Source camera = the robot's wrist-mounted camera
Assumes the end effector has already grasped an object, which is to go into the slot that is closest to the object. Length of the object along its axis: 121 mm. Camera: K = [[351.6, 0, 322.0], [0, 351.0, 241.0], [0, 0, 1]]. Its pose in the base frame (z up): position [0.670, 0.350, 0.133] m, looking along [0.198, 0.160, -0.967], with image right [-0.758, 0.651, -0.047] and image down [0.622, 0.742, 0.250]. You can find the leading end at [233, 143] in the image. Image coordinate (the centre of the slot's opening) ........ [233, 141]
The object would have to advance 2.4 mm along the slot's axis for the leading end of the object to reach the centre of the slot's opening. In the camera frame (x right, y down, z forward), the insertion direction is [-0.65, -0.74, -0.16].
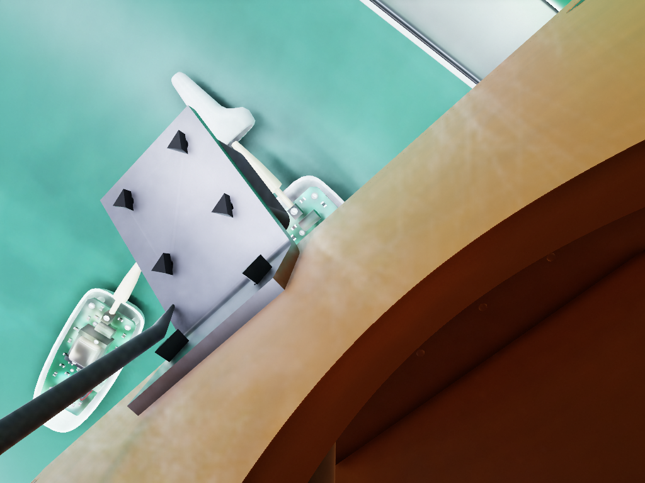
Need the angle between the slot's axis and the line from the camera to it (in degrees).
78.4

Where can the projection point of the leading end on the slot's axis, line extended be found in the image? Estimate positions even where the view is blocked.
[237, 146]

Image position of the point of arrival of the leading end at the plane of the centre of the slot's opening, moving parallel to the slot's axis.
[229, 138]

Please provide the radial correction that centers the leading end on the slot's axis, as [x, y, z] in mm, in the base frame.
[1.7, 0.0, -9.8]

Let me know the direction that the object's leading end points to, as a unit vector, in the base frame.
[0.02, -1.00, -0.01]

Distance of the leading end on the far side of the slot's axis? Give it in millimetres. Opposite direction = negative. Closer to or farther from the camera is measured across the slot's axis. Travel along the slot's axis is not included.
-9.9

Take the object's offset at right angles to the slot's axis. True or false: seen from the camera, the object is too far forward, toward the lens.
True

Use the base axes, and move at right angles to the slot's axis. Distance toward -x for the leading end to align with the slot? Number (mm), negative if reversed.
-1.7

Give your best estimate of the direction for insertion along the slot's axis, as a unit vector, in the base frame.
[0.00, -1.00, 0.00]
